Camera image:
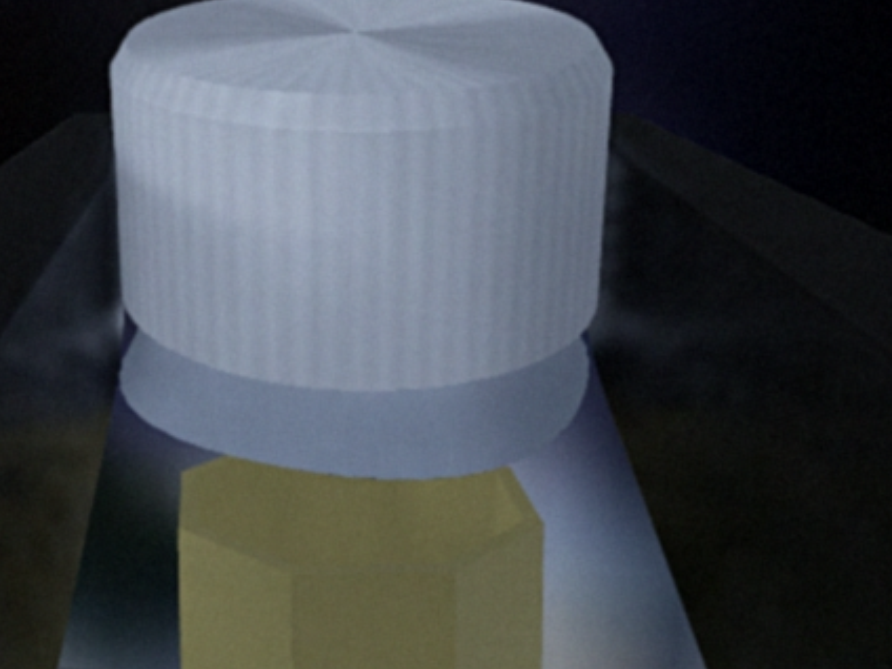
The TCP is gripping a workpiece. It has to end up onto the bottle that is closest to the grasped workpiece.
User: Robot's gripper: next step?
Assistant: Tilt the workpiece's top 10° to the far side, pivoting on its leading end. Move the workpiece 3.6 mm to the far side. Then slide it straight on.
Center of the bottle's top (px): (354, 495)
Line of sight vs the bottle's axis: 68°
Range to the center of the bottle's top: 11.7 cm
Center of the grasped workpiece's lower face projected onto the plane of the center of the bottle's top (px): (354, 512)
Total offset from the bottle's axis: 3.6 mm
